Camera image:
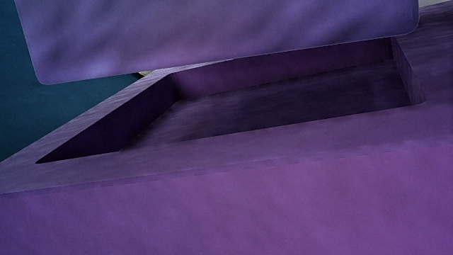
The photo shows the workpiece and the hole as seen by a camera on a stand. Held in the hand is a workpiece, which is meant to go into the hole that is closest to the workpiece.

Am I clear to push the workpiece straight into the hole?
Not yet. Tilt the workpiece's back end 5° to the left and 3° nearer to the camera, pivoting on its leading end. Move the workpiece 3 mm to the left and 3 mm nearer to the camera. Then push it straight in.

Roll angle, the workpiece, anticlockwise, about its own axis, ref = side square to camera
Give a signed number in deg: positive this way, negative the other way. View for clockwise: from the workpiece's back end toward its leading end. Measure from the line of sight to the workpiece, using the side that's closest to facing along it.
-16
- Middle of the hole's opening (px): [242, 81]
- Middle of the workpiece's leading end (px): [246, 43]
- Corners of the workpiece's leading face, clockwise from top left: [35, 87], [176, 46], [392, 12], [420, 34]
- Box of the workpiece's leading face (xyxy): [35, 12, 420, 87]
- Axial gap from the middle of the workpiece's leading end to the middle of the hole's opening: 9 mm
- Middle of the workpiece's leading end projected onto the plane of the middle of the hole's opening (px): [255, 75]
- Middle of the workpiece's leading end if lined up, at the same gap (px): [233, 48]
